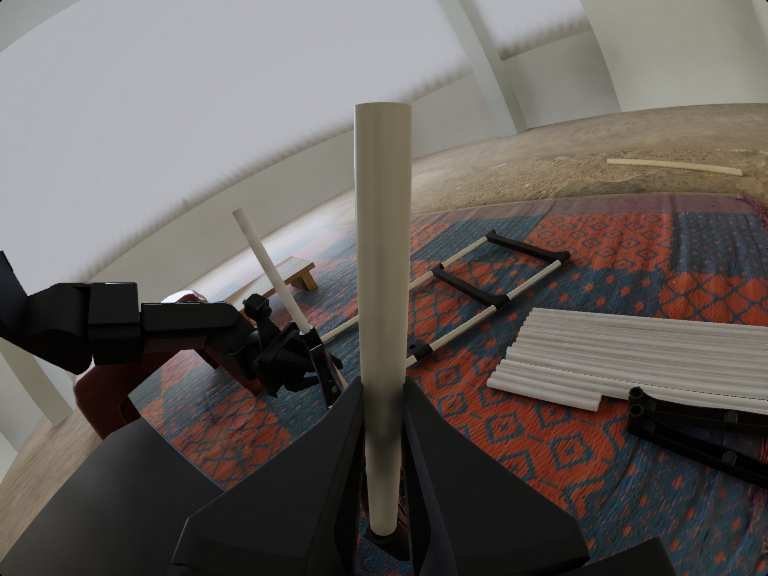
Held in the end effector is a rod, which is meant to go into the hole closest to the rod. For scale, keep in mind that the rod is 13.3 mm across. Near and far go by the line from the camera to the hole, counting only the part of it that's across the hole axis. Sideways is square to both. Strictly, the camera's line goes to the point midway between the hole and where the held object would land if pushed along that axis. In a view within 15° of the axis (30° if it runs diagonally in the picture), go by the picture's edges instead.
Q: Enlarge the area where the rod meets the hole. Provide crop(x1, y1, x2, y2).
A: crop(320, 450, 440, 570)
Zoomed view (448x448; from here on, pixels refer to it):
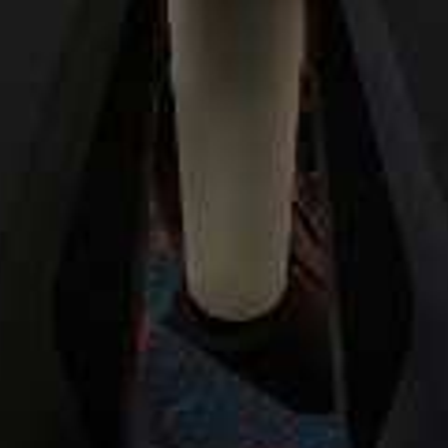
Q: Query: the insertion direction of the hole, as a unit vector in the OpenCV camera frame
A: [0.40, 0.83, 0.38]
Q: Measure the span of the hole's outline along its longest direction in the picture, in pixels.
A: 92 px
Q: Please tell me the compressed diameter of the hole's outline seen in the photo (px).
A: 75 px
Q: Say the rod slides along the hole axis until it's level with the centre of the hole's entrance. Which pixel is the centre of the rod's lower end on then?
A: (255, 295)
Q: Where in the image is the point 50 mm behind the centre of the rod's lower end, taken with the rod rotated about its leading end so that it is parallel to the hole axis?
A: (53, 111)
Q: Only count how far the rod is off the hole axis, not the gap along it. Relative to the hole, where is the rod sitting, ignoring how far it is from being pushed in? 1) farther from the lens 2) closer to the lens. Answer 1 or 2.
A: 2
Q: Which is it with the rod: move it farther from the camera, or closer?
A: Move it farther from the camera, 2.8 mm.
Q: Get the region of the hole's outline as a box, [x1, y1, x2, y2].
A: [190, 254, 277, 335]
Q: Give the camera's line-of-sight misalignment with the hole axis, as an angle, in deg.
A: 33 degrees
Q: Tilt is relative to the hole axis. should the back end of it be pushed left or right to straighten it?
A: left
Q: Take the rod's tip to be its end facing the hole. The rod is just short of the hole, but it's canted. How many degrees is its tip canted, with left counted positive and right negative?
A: +18°
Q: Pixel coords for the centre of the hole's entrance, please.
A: (233, 294)
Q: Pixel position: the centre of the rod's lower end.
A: (237, 279)
